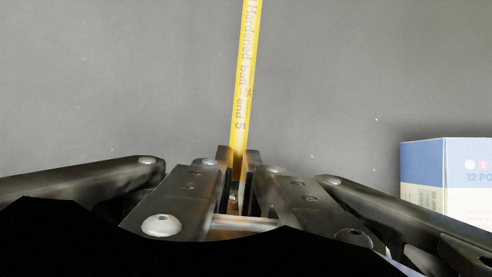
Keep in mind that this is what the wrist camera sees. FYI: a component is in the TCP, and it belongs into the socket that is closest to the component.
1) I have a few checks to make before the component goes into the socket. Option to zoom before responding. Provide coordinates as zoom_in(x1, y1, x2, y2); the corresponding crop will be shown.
zoom_in(180, 130, 280, 230)
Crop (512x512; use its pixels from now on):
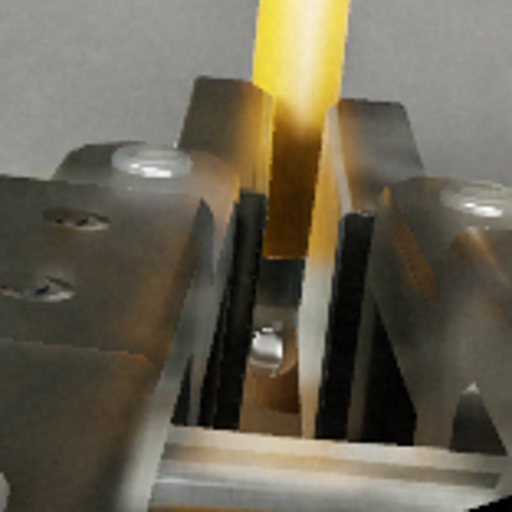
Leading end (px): [266, 368]
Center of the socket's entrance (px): [305, 383]
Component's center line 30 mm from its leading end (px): [299, 37]
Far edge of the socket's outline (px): [302, 354]
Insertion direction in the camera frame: [0.06, 0.93, 0.37]
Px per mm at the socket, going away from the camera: 6.3
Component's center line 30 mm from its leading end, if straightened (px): [237, 57]
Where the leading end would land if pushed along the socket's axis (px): [267, 383]

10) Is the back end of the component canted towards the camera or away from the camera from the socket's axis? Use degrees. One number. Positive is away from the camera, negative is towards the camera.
12

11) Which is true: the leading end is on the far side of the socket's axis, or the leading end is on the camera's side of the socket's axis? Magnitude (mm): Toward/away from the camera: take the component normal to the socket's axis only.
Far side, 1 mm

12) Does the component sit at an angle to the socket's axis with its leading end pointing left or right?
Left

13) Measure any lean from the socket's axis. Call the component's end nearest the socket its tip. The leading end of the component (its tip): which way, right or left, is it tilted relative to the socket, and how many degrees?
Left, 10°
